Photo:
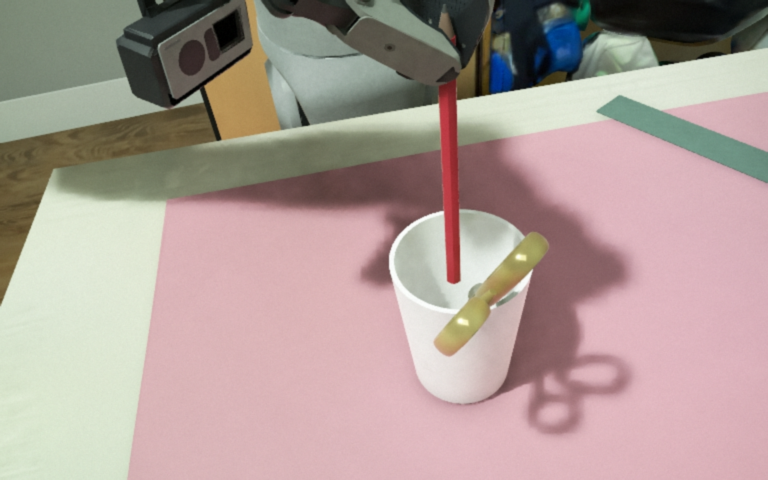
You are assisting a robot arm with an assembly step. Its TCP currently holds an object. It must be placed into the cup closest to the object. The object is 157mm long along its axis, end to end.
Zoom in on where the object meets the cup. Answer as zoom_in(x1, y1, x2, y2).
zoom_in(280, 90, 580, 390)
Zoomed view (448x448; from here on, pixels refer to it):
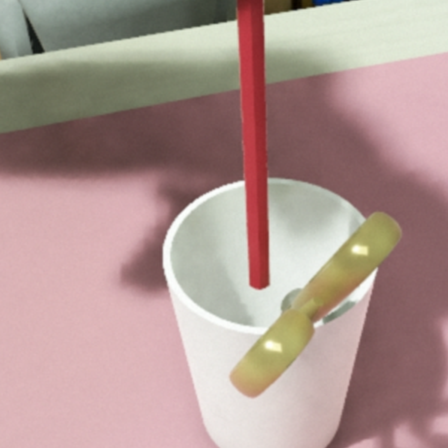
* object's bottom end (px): [259, 281]
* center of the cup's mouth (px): [269, 250]
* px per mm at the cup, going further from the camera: 1.9
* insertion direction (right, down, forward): [0.10, 0.71, 0.69]
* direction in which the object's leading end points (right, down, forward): [0.10, 0.73, 0.68]
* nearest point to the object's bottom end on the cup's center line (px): [269, 250]
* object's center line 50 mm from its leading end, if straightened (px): [256, 182]
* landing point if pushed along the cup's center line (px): [259, 282]
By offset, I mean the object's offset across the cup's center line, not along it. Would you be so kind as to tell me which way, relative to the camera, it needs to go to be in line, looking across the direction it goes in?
Away from the camera
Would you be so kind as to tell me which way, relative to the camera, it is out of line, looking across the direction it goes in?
Toward the camera
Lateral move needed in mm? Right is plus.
3.9 mm
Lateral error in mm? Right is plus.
-3.9 mm
